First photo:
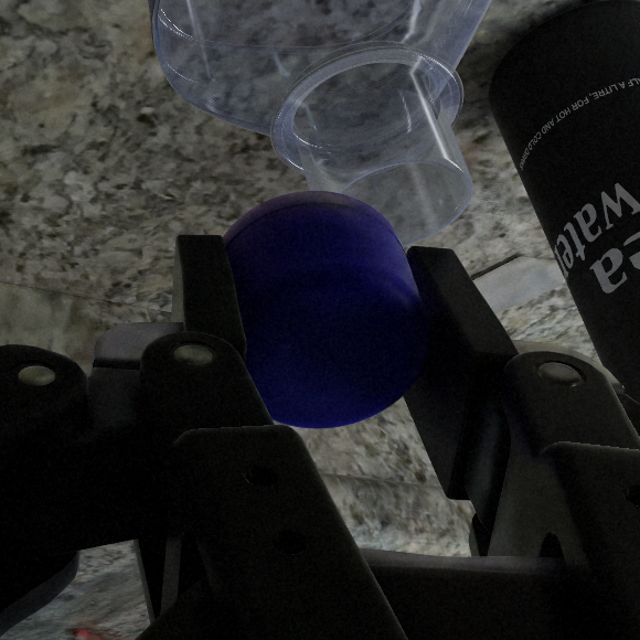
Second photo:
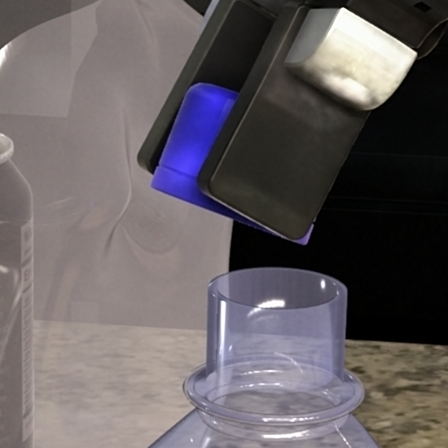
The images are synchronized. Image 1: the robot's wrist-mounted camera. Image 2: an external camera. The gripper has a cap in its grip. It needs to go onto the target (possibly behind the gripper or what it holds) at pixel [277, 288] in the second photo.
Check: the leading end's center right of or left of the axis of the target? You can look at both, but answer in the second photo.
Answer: left
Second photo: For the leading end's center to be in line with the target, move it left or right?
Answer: right
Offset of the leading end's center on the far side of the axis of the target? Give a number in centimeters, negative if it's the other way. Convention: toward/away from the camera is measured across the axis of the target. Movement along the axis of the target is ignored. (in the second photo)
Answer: 1.4
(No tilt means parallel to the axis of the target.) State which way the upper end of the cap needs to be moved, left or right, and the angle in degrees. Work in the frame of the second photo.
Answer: Left, 18.6 degrees
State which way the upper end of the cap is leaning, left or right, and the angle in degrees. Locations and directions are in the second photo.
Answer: Right, 18.6 degrees
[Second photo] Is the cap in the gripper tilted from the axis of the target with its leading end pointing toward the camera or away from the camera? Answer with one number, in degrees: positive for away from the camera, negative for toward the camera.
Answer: -16.4
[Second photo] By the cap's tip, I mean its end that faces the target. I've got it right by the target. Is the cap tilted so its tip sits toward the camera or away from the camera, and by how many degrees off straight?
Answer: Tip toward the camera, 16.4°
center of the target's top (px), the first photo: (395, 206)
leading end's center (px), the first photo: (306, 274)
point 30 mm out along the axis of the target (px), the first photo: (450, 368)
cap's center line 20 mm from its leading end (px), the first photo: (324, 350)
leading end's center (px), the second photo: (227, 216)
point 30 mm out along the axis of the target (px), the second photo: (283, 126)
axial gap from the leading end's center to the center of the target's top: 0.9 cm
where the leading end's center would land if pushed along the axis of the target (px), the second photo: (226, 263)
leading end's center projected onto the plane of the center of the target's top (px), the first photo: (294, 229)
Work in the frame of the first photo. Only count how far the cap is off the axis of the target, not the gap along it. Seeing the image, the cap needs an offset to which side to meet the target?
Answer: The right
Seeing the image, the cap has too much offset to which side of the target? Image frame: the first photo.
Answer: The left
